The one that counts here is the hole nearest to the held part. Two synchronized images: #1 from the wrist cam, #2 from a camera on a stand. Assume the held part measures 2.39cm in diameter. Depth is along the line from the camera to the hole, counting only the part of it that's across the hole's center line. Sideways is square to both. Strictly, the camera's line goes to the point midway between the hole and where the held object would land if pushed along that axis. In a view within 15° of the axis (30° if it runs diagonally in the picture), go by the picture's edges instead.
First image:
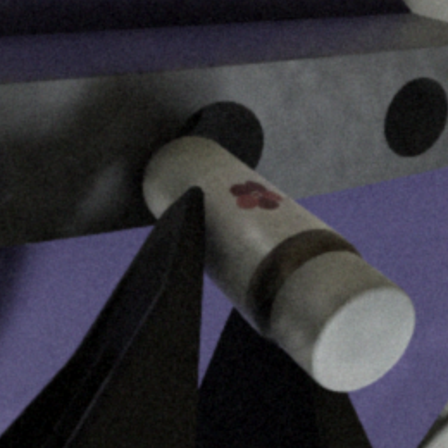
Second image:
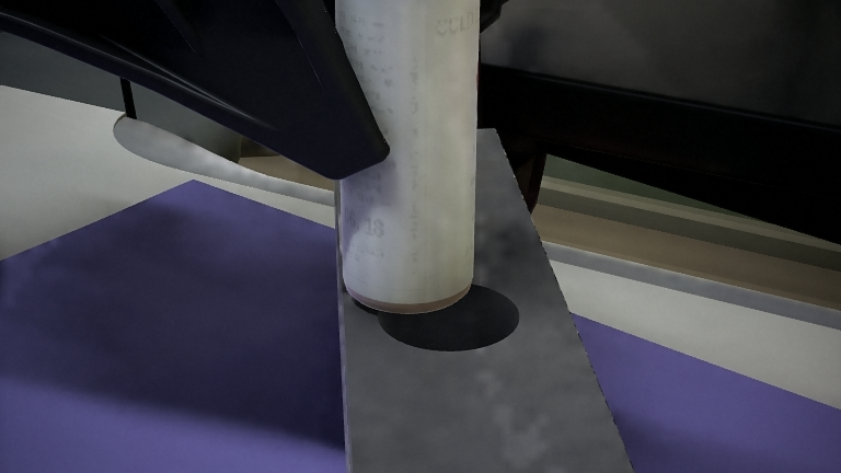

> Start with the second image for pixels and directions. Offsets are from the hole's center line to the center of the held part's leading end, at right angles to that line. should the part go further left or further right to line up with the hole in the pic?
further right
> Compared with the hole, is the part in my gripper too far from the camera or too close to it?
It's too far from the camera.
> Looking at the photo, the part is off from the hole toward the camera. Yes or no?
No
